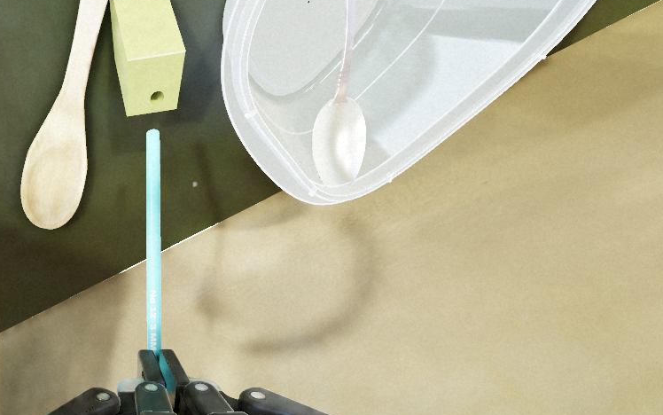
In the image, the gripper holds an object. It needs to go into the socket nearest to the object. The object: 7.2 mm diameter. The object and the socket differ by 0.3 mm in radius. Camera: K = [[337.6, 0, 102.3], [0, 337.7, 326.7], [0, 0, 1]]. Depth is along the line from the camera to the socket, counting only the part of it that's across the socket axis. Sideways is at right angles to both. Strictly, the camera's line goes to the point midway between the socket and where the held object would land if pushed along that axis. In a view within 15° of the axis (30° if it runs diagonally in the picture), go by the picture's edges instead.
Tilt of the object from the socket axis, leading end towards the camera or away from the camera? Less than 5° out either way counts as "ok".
Towards
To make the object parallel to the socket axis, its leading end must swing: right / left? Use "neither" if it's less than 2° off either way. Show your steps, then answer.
Leading end at (152, 132)
50 mm back along its center line: (153, 221)
If it were straight, that would be at (170, 207)
The difference has a component of 20.9 px left
At about 2.02 px/mm, that's 20.9 / 2.02 = 10.3 mm
Its rear end leans asin(10.3 / 50) = 12° that way, so its leading end points right
Answer: Left
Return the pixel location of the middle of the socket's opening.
(157, 98)
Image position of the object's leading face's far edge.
(154, 136)
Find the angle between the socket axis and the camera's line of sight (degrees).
39°
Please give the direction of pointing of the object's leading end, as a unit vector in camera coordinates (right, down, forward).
[0.01, -0.99, 0.11]
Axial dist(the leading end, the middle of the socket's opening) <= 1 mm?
No
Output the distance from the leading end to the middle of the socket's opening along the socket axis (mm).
24.2 mm
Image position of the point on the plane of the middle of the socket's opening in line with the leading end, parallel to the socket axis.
(145, 100)
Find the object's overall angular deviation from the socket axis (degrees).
15°
